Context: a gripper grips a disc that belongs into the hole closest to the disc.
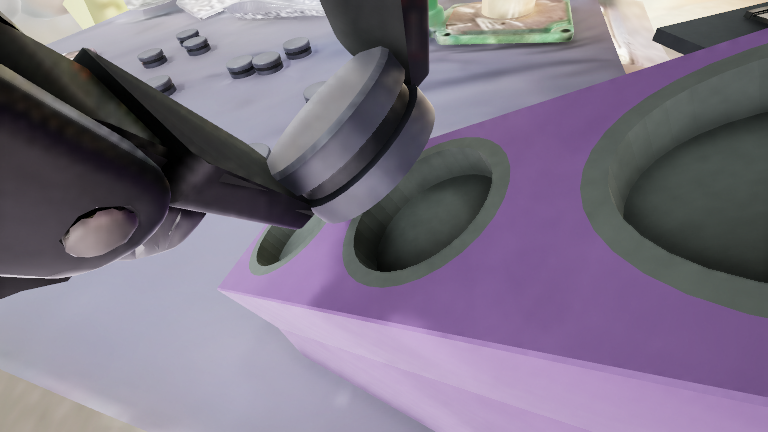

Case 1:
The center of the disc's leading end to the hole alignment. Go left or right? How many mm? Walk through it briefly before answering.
Leading end at [374, 161], hole at [415, 203]
Gap along the axis ≈ 14.2 mm
Pushed straight in, it lands at [410, 204]
Its miss has a component of 4.4 px left
Scale that way ≈ 4.23 px/mm
Offset = 4.4 / 4.23 = 1.0 mm
So: right, 1.0 mm
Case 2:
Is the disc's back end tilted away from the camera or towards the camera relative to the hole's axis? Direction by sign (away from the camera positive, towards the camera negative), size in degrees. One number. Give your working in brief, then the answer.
If it were straight, the disc would be seen about 69° from end-on
It's seen about 67° from end-on
Its back end leans 69 - 67 = 2° towards the camera, so its leading end points away from the camera
So: -2
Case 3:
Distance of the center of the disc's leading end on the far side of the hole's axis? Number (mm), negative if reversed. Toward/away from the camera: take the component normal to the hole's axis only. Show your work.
Leading end at [374, 161], hole at [415, 203]
Gap along the axis ≈ 14.2 mm
Pushed straight in, it lands at [410, 204]
Its miss has a component of 3.1 px away from the camera
Scale that way ≈ 2.19 px/mm
Offset = 3.1 / 2.19 = 1.4 mm
So: +1.4
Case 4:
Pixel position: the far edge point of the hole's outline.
[392, 177]
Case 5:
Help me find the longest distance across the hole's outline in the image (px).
164 px
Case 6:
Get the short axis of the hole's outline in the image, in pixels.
87 px
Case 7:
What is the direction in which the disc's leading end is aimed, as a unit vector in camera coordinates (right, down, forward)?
[0.66, 0.56, 0.50]
